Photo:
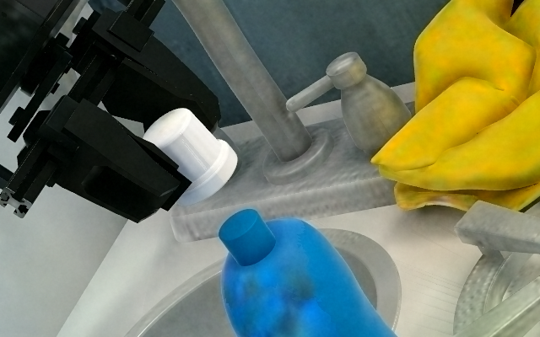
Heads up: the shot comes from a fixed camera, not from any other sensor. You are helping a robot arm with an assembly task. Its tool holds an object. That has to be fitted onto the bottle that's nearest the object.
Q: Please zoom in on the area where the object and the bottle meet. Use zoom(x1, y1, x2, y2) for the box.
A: zoom(130, 120, 320, 310)
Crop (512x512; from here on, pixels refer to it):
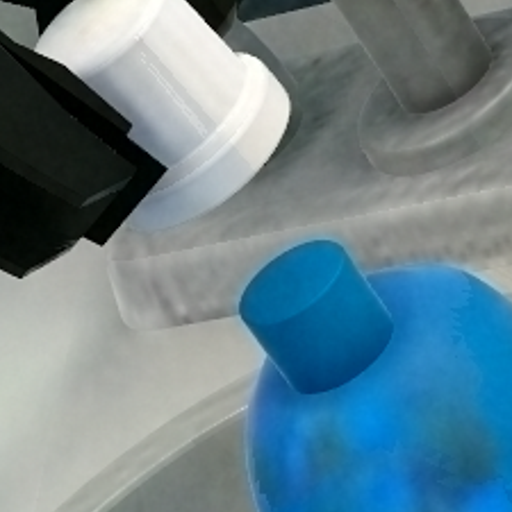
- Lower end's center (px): x=206, y=158
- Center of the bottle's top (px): x=290, y=280
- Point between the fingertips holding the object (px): x=176, y=133
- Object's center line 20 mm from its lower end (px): x=110, y=44
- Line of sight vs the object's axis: 64 degrees
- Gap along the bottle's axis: 20.3 mm
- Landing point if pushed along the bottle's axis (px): x=291, y=277
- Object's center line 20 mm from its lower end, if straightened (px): x=120, y=37

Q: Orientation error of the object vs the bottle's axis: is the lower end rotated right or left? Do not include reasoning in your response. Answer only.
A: Right

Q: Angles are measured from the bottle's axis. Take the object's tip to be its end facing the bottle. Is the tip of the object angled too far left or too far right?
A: Too far right

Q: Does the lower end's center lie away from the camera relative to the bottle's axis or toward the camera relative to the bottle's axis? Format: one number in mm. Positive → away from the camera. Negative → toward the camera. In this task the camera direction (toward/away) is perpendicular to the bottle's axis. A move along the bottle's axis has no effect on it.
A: 0.6
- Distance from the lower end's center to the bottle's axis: 0.6 mm
